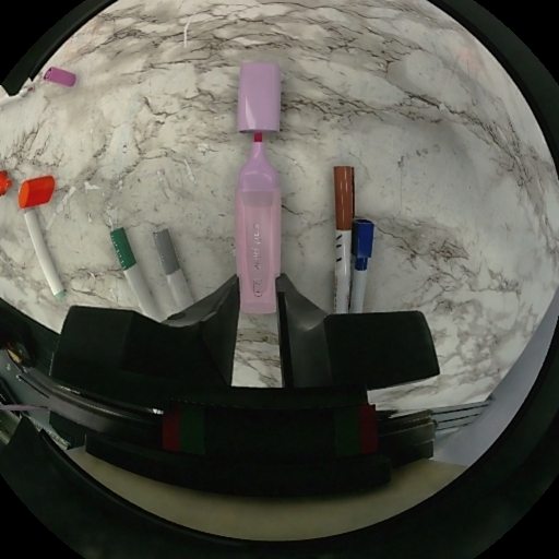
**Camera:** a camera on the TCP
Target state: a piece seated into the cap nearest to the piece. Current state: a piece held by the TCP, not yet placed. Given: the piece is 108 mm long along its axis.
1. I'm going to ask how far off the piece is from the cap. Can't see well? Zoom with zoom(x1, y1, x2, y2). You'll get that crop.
zoom(230, 80, 340, 190)
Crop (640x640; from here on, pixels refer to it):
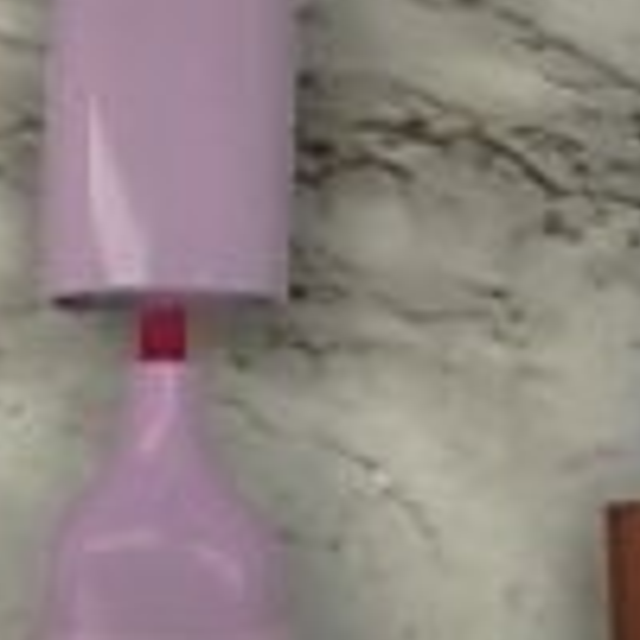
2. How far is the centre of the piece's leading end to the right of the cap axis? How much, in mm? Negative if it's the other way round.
0
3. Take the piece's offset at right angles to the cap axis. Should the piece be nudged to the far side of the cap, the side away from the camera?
Yes
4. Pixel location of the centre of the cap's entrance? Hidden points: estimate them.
(164, 301)
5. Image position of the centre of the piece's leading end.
(164, 304)
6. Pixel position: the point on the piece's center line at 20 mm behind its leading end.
(161, 516)
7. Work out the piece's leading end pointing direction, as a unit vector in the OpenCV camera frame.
[0.02, -0.88, -0.47]
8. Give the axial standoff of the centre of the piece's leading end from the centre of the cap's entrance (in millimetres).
3 mm
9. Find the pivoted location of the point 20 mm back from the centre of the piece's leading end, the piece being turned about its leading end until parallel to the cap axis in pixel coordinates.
(159, 516)
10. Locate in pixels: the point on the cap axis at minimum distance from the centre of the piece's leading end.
(163, 324)
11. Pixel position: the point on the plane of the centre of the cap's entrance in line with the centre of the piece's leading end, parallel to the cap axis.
(165, 278)
